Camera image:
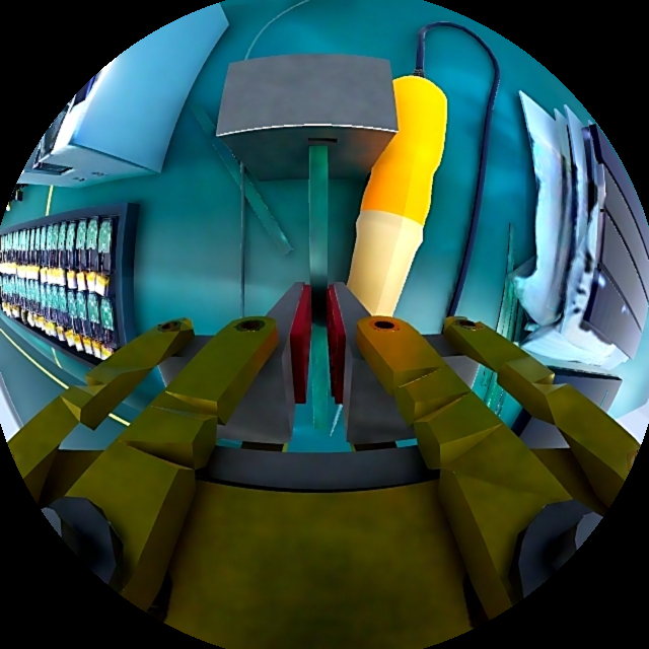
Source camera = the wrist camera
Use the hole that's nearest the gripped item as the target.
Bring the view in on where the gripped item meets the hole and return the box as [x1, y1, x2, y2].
[280, 100, 390, 210]
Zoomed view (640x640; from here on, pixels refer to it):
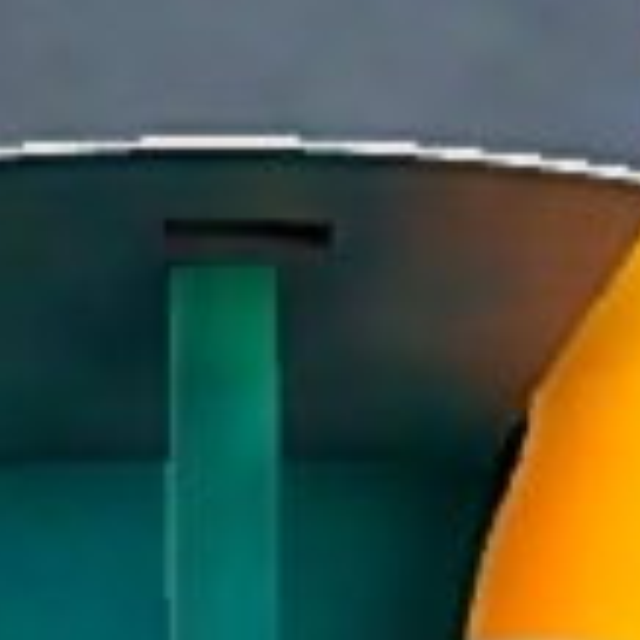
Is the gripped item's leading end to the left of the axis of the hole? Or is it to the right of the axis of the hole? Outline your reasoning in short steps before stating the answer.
Leading end at [223, 266], hole at [248, 240]
Gap along the axis ≈ 0.6 mm
Pushed straight in, it lands at [223, 260]
Its miss has a component of 24.4 px left
Scale that way ≈ 13.32 px/mm
Offset = 24.4 / 13.32 = 1.8 mm
=> left
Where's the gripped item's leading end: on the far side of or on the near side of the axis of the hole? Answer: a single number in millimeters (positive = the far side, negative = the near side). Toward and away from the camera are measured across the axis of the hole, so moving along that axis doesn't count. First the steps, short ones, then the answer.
Leading end at [223, 266], hole at [248, 240]
Gap along the axis ≈ 0.6 mm
Pushed straight in, it lands at [223, 260]
Its miss has a component of 19.7 px to the far side
Scale that way ≈ 5.43 px/mm
Offset = 19.7 / 5.43 = 3.6 mm
=> 3.6
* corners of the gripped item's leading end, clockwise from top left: [170, 263], [276, 262], [276, 270], [171, 271]
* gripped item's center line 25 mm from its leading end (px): [223, 563]
